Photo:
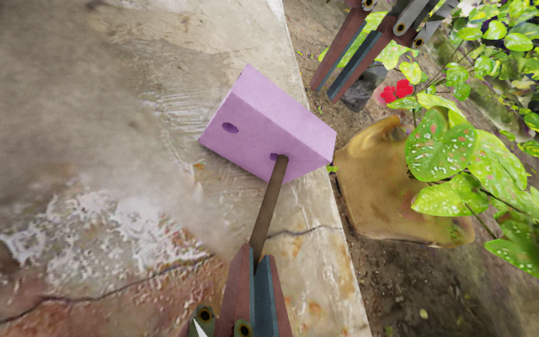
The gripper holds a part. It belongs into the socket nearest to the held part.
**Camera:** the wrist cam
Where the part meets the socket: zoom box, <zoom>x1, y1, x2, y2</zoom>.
<zoom>230, 120, 330, 220</zoom>
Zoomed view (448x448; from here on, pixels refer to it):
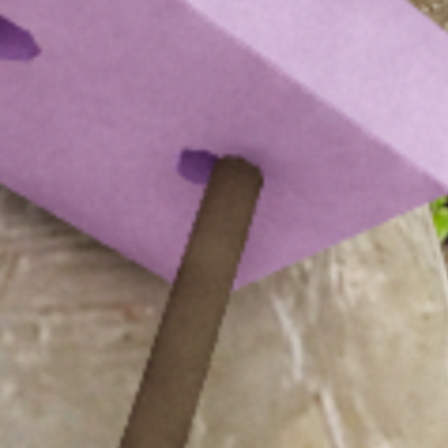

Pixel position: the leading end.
(238, 171)

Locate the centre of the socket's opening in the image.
(206, 170)

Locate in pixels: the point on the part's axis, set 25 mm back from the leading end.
(213, 253)

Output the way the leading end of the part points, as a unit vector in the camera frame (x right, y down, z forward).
[0.26, -0.74, 0.62]

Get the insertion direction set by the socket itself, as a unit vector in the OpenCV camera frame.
[0.28, -0.81, 0.51]

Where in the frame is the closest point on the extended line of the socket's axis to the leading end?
(205, 174)

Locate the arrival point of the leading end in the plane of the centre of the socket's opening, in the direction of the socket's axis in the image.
(240, 167)

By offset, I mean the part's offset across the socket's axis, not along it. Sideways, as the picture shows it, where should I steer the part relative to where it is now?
Further left

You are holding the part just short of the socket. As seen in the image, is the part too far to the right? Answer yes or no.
Yes

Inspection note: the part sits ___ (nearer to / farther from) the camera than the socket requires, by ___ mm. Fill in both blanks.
Nearer to, 6 mm

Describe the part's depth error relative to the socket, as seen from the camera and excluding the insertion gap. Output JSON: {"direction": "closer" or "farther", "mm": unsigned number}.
{"direction": "closer", "mm": 6}

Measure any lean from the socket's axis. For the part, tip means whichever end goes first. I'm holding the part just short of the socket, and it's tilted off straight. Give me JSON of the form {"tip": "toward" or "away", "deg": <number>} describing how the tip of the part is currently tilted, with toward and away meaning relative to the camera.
{"tip": "away", "deg": 7}
